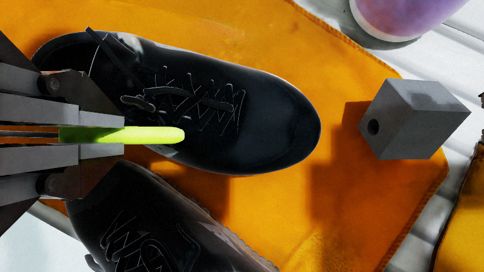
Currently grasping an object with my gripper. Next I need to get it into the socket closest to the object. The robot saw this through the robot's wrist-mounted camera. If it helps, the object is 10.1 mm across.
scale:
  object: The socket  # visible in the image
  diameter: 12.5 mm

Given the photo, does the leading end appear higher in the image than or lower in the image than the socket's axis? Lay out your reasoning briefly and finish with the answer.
Leading end at (183, 135), socket at (373, 127)
Gap along the axis ≈ 136.0 mm
Pushed straight in, it lands at (375, 137)
Its miss has a component of 10.4 px toward the bottom of the picture
Scale that way ≈ 1.38 px/mm
Offset = 10.4 / 1.38 = 7.5 mm
Answer: Lower

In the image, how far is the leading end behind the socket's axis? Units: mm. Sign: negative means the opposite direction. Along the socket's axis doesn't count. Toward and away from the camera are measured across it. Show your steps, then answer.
Leading end at (183, 135), socket at (373, 127)
Gap along the axis ≈ 136.0 mm
Pushed straight in, it lands at (375, 137)
Its miss has a component of 3.1 px toward the viewer
Scale that way ≈ 0.94 px/mm
Offset = 3.1 / 0.94 = 3.3 mm
Answer: -3.3

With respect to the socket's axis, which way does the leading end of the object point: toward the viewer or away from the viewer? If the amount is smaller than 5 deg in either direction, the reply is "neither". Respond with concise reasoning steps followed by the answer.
If it were straight, the object would be seen about 87° from end-on
It's seen about 69° from end-on
Its back end leans 87 - 69 = 18° toward the viewer, so its leading end points away from the viewer
Answer: Away
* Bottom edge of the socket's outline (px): (372, 135)
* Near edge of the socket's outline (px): (379, 127)
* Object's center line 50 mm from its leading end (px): (90, 134)
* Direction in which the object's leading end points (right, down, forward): [0.85, 0.01, 0.53]
